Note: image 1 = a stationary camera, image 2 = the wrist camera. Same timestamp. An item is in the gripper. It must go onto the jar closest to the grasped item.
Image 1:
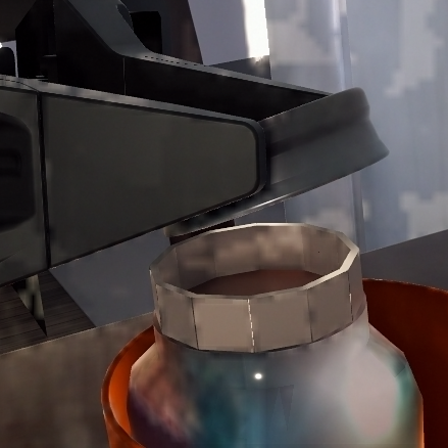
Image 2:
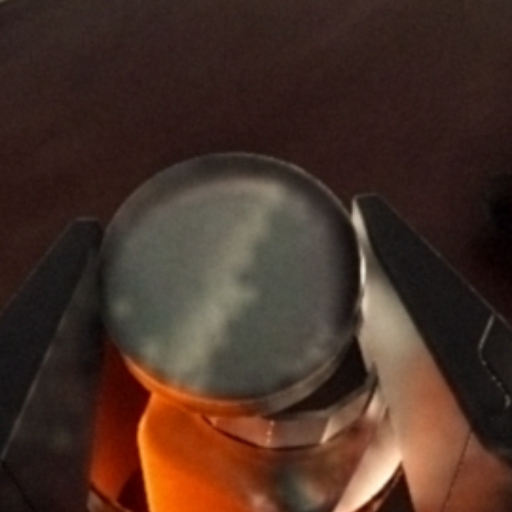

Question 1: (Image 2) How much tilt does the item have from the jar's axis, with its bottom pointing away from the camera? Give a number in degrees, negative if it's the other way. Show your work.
Bottom at [233, 296]
10 mm back along its center line: [230, 273]
If it were straight, that would be at [237, 255]
The difference has a component of 15.8 px nearer to the camera
At about 4.69 px/mm, that's 15.8 / 4.69 = 3.4 mm
Its top leans asin(3.4 / 10) = 20° that way, so its bottom points further from the camera
Answer: 20
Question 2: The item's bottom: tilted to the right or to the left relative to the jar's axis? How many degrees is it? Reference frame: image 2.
4° right
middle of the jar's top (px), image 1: [252, 257]
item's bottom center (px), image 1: [276, 195]
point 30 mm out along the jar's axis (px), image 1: [232, 86]
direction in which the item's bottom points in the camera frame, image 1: [0.35, 0.93, -0.05]
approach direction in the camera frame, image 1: [0.13, 0.97, 0.21]
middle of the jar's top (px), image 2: [284, 334]
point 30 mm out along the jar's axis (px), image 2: [307, 210]
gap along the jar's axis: 8.1 mm
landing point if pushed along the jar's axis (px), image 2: [230, 325]
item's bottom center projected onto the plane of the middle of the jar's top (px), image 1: [281, 238]
